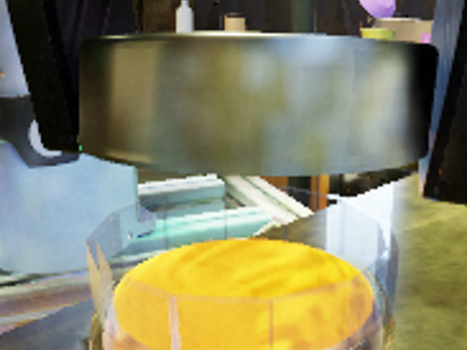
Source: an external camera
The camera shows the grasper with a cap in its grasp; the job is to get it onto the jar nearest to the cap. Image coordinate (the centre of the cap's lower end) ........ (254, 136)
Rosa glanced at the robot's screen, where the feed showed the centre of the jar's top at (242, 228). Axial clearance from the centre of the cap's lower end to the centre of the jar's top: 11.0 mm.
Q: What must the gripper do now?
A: Tilt the cap's back end 2° nearer to the camera, pivoting on its leading end. Shift the cap 1.6 mm to the left and 4.4 mm nearer to the camera. Then guide it straight on.
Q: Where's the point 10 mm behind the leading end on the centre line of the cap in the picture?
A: (256, 58)
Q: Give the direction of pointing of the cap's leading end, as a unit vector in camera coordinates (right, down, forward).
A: [-0.04, 0.95, 0.31]
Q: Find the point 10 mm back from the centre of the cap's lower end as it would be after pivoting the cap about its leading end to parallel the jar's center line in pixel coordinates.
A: (255, 58)
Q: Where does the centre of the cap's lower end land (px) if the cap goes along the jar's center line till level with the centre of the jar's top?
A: (254, 216)
